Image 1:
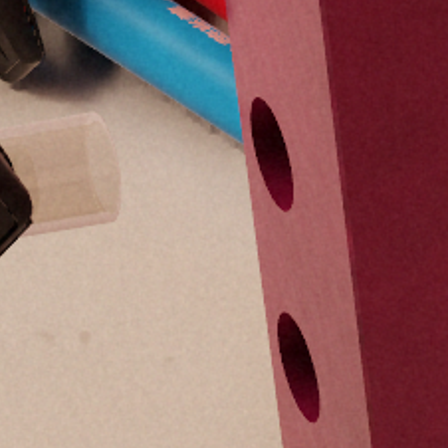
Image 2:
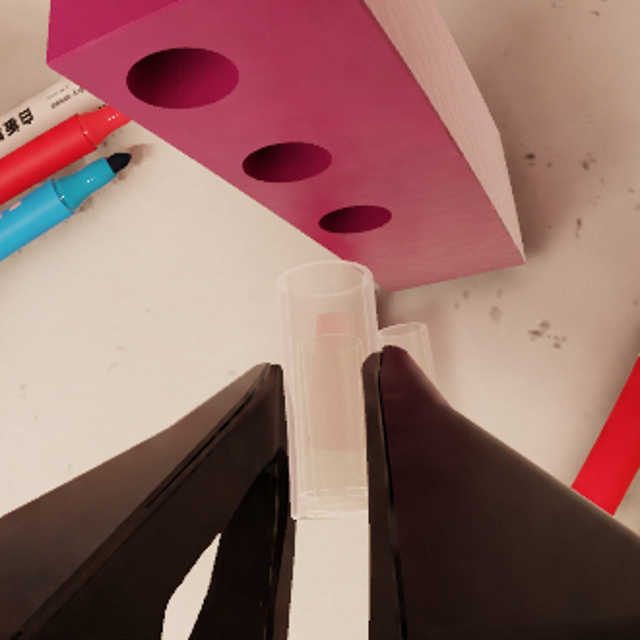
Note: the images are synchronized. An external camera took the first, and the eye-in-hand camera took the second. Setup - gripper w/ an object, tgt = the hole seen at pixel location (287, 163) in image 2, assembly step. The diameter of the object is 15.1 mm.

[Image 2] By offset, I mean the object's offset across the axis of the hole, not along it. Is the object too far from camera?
No
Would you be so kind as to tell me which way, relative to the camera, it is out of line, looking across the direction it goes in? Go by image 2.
Toward the camera
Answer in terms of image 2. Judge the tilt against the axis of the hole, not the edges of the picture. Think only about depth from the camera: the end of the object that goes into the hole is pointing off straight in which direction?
Away from the camera
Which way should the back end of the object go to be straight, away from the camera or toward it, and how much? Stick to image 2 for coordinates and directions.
Away from the camera, 5 degrees.
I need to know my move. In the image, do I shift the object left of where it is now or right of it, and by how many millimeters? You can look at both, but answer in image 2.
Left of it, 4 mm
